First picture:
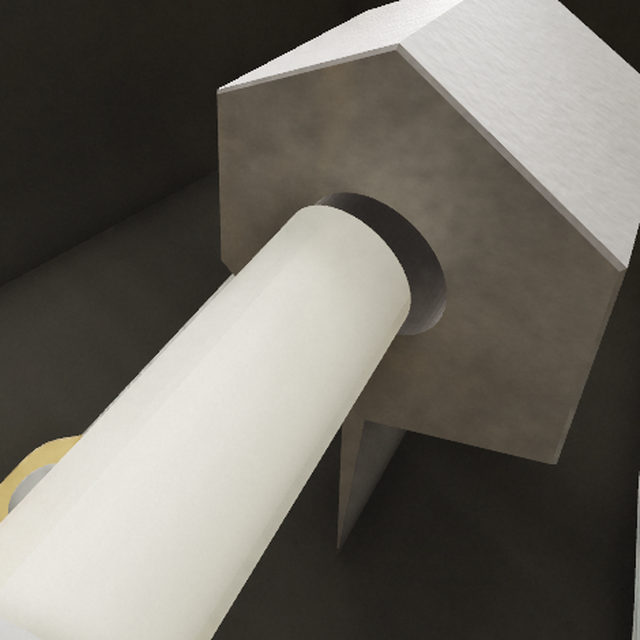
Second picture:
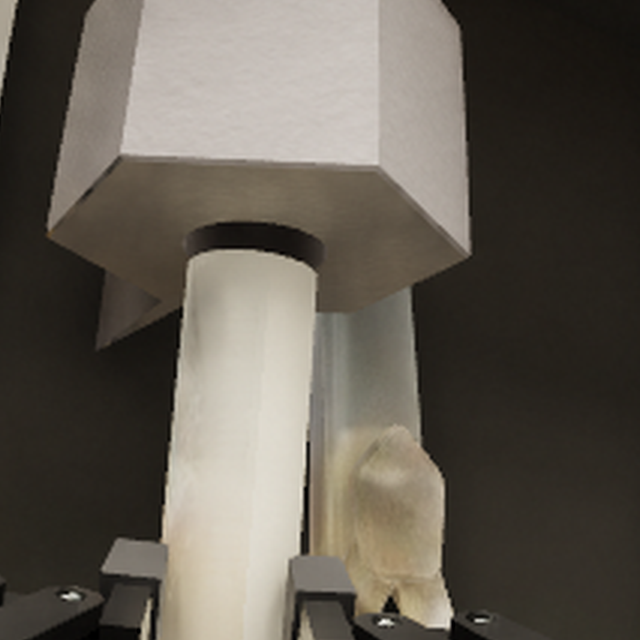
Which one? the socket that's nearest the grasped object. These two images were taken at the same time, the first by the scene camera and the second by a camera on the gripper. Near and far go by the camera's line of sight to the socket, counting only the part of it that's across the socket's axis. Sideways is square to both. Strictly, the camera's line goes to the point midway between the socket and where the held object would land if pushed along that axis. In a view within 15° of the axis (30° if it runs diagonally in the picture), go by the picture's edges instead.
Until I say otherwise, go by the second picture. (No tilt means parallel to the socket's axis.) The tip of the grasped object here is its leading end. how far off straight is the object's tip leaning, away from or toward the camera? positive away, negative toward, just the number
-4.0°

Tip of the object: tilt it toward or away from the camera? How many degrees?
Away, 4.0°

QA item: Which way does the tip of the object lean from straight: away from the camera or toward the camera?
The tip leans 4.0° toward the camera.

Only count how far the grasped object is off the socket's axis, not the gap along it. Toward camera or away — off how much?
2.5 mm toward the camera.

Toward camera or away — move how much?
2.5 mm away from the camera.

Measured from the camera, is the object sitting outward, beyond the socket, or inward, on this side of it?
Inward
